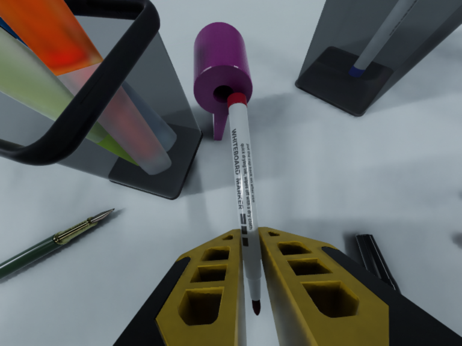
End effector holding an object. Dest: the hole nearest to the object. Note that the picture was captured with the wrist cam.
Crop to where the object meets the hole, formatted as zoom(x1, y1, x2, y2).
zoom(190, 60, 300, 170)
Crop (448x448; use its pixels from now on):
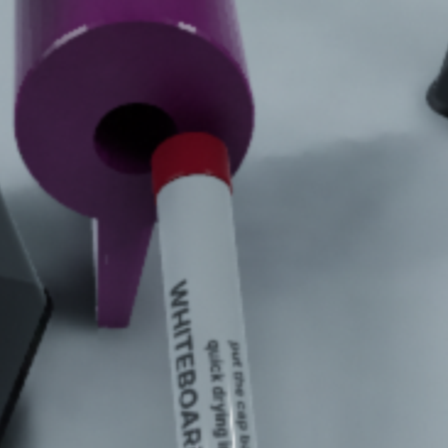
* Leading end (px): [189, 157]
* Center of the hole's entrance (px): [136, 141]
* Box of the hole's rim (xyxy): [93, 102, 178, 174]
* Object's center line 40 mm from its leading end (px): [211, 386]
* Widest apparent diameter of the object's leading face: 78 px
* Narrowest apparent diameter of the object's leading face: 50 px
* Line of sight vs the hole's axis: 42°
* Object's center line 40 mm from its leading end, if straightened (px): [216, 368]
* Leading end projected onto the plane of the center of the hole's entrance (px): [188, 148]
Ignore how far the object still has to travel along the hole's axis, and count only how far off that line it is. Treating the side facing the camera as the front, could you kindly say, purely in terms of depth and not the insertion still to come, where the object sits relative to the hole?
Behind it
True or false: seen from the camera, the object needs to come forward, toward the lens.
True
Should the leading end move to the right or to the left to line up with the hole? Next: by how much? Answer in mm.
Left, 8.5 mm
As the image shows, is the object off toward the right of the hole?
Yes
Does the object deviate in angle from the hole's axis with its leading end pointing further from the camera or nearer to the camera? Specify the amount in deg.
Nearer, 11°
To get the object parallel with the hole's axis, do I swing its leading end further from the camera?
Yes
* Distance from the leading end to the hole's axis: 9.0 mm
